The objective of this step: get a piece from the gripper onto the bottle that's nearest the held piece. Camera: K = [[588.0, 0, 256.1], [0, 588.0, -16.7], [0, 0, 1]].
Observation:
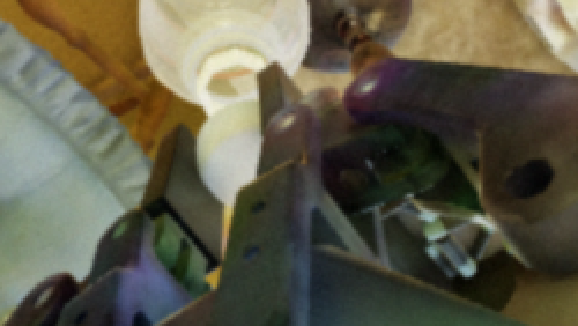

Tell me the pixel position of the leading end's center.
[248, 143]
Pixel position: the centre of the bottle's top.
[236, 93]
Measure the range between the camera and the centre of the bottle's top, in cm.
17.8 cm
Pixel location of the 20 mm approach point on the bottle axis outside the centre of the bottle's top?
[242, 135]
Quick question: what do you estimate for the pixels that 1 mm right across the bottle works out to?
3.4
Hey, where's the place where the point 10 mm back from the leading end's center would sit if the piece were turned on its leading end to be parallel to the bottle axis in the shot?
[252, 168]
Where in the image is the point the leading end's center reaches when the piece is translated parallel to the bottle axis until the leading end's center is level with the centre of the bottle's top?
[241, 102]
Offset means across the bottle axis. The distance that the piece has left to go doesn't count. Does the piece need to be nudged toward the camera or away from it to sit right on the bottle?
Toward it
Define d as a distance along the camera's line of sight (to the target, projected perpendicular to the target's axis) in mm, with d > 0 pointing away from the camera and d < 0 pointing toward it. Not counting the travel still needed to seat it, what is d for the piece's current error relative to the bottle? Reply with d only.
3.6
